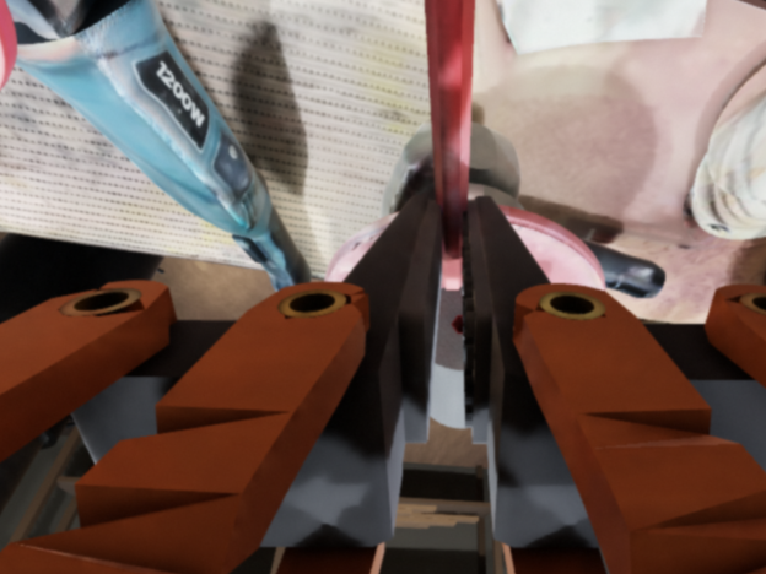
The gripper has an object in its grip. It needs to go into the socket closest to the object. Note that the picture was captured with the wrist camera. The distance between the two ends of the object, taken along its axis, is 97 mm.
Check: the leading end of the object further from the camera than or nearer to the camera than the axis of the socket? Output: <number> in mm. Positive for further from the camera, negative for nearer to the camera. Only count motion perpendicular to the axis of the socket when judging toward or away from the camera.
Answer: -7.3
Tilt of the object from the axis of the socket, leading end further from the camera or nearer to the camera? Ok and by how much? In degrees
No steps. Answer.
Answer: further, 9°
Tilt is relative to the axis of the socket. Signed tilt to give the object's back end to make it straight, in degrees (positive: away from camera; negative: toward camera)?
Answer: +9°
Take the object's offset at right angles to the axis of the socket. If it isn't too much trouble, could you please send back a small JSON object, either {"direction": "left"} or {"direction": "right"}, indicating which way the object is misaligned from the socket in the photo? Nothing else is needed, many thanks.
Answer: {"direction": "left"}
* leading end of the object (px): (452, 280)
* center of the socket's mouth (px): (464, 324)
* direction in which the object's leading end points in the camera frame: [-0.01, 0.48, 0.88]
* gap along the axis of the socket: 33.4 mm
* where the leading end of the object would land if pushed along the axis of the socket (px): (452, 340)
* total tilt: 9°
